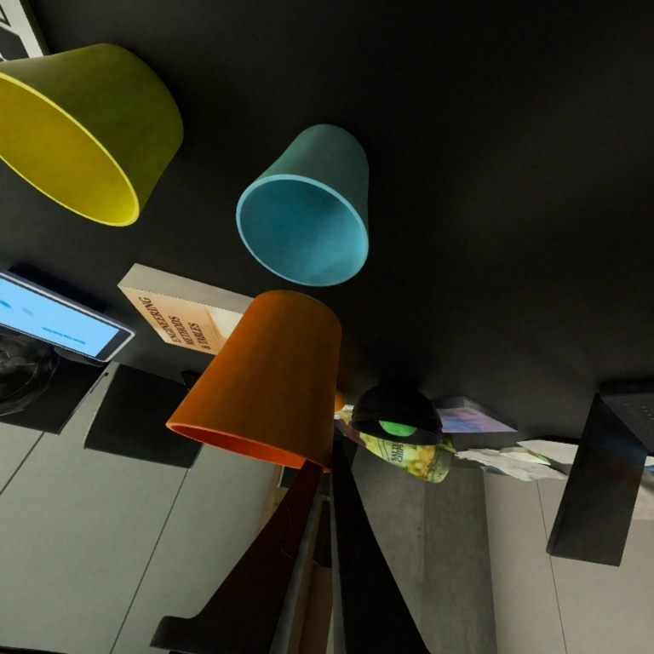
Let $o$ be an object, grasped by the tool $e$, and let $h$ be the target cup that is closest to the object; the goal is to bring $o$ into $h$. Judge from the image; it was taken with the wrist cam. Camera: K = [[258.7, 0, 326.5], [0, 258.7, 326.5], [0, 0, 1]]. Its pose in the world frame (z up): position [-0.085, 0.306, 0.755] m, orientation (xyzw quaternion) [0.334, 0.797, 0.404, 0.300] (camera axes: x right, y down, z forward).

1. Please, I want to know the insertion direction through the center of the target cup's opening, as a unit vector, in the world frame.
[0.00, 0.00, -1.00]
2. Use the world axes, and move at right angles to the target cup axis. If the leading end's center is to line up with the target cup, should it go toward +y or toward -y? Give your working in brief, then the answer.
Move to the right ≈ -12.6 mm, along [-0.35, 0.94, 0.00]
Move away from the viewer ≈ -32.5 mm, along [0.94, 0.35, 0.00]
y: -12.6 × 0.94 + -32.5 × 0.35 = -23.2 mm
Answer: -y
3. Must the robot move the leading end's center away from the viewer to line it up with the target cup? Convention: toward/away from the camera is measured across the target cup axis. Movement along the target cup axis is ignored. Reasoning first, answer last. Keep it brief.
Leading end at [297, 318], target cup at [301, 242]
Gap along the axis ≈ 31.2 mm
Pushed straight in, it lands at [309, 281]
Its miss has a component of 33.8 px away from the viewer
Scale that way ≈ 1.04 px/mm
Offset = 33.8 / 1.04 = 32.5 mm
Answer: no
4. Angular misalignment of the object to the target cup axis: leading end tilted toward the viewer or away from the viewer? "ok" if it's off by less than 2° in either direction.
away
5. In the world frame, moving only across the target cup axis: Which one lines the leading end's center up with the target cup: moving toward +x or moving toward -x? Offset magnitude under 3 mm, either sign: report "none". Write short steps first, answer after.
Move to the right ≈ -12.6 mm, along [-0.35, 0.94, 0.00]
Move away from the viewer ≈ -32.5 mm, along [0.94, 0.35, 0.00]
x: -12.6 × -0.35 + -32.5 × 0.94 = -26.1 mm
Answer: -x
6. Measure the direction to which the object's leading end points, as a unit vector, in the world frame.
[0.04, 0.04, -1.00]
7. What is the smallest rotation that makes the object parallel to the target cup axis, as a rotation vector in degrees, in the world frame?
[-3, 2, 0]
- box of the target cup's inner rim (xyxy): [240, 180, 364, 284]
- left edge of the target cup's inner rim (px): [239, 218]
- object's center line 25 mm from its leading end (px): [285, 351]
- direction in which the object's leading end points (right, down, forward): [0.22, -0.81, 0.54]
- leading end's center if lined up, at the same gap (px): [286, 282]
